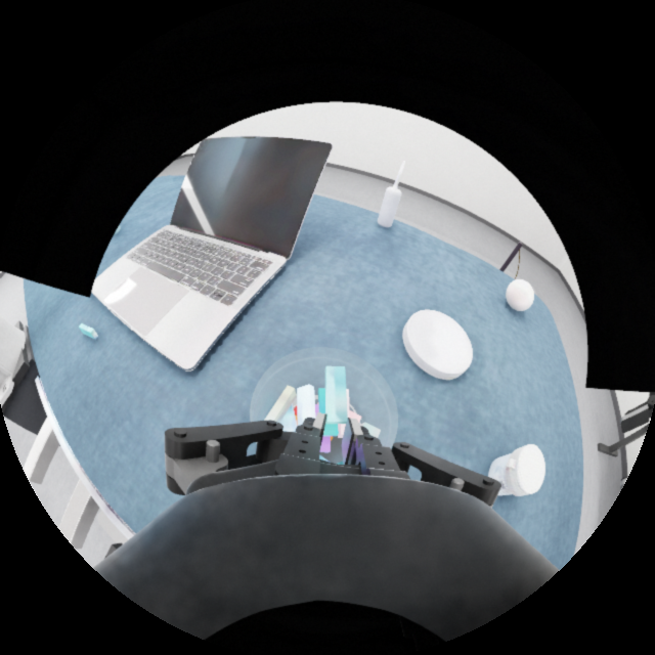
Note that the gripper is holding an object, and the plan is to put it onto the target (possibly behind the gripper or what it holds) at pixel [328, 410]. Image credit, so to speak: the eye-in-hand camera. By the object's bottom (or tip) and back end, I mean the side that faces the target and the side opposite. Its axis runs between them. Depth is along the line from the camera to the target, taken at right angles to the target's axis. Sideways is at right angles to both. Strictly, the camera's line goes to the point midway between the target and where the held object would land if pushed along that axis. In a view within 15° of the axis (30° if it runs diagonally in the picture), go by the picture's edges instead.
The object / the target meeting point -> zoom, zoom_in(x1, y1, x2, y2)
zoom_in(280, 350, 390, 460)
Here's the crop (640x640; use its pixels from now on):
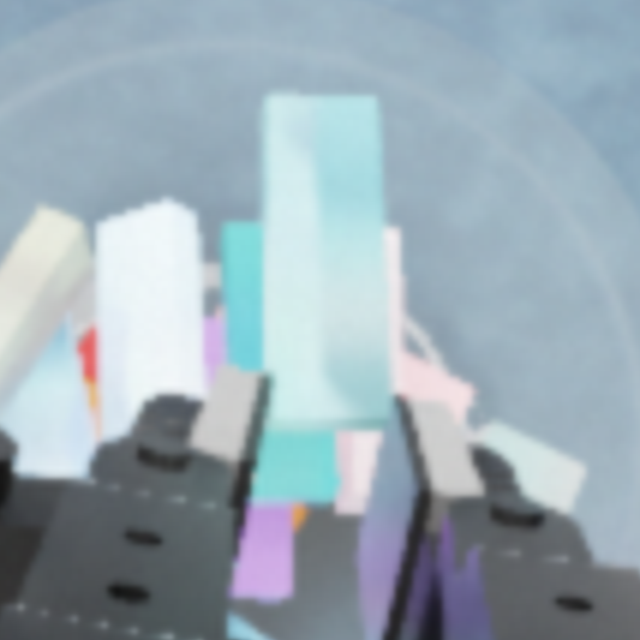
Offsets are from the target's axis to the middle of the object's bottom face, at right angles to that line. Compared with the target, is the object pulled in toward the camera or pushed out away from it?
Pushed out
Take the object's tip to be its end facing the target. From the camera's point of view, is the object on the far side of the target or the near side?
The far side
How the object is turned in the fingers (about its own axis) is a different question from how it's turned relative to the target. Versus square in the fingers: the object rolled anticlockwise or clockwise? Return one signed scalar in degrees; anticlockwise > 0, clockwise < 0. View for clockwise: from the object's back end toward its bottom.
11.3
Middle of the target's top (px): (280, 354)
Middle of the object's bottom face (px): (320, 269)
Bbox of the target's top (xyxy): [222, 221, 342, 497]
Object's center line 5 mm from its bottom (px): (325, 257)
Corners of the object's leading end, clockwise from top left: (260, 115), (369, 117), (384, 431), (265, 432)
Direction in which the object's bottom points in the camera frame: [-0.10, 0.55, 0.83]
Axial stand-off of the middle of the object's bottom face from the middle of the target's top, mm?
Unclear from this far: probably 21 to 41 mm. A closer look would settle it.
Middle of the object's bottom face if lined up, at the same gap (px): (313, 284)
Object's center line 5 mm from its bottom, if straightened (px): (327, 254)
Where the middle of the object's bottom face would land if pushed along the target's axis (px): (286, 341)
